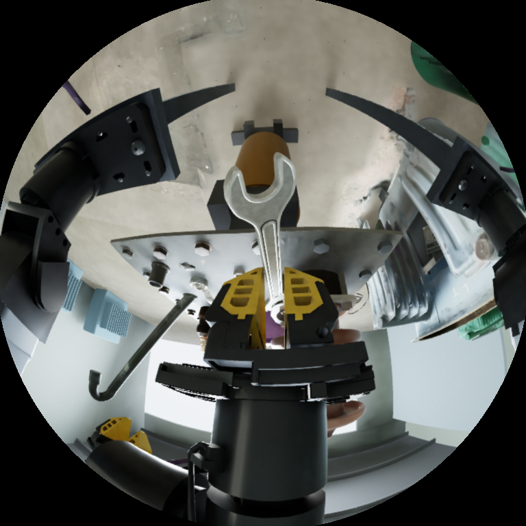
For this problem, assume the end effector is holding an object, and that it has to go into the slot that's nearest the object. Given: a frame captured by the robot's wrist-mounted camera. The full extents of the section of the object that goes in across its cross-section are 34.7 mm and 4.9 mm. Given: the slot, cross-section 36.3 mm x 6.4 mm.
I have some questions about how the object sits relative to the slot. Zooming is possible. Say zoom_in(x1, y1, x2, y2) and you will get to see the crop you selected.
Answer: zoom_in(210, 230, 340, 360)
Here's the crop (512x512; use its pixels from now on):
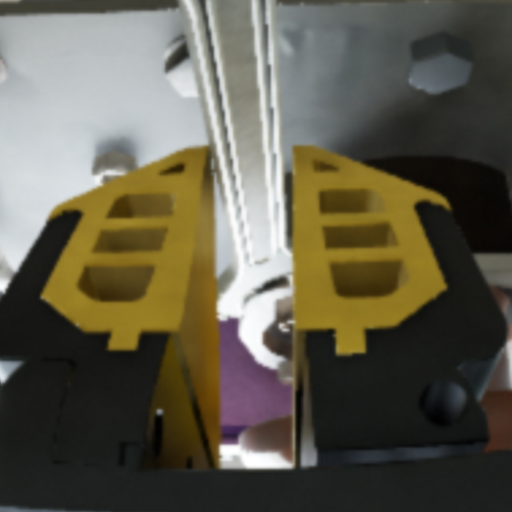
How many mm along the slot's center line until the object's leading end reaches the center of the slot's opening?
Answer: Hard to tell from nearly end-on: probably 132 to 168 mm. A side view would help.
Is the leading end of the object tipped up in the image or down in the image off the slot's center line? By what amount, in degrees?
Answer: up, 3°
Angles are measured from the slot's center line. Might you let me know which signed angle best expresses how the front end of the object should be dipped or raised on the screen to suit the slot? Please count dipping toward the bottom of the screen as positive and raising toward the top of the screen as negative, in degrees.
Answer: +3°
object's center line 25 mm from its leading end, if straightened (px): (264, 263)
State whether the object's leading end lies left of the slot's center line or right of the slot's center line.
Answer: right
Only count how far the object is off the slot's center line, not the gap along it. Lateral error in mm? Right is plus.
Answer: 7.8 mm
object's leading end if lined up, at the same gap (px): (240, 355)
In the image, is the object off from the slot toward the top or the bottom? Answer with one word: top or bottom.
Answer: top
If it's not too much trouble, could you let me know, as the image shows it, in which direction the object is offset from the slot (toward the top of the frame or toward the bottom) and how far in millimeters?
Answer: Toward the top of the frame, 18.9 mm
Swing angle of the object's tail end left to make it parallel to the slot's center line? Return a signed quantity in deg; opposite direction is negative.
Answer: -2
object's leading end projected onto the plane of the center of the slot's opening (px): (267, 393)
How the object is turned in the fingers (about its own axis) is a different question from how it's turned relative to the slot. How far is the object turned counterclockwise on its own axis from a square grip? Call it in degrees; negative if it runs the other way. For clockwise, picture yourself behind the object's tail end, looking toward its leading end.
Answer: 27
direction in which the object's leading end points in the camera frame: [0.11, 0.49, 0.86]
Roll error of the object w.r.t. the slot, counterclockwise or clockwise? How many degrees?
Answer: counterclockwise, 27°
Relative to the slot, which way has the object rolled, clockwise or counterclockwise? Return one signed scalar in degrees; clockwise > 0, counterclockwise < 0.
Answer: -27
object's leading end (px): (265, 295)
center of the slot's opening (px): (251, 432)
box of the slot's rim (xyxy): [213, 425, 290, 438]
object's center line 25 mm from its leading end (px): (262, 269)
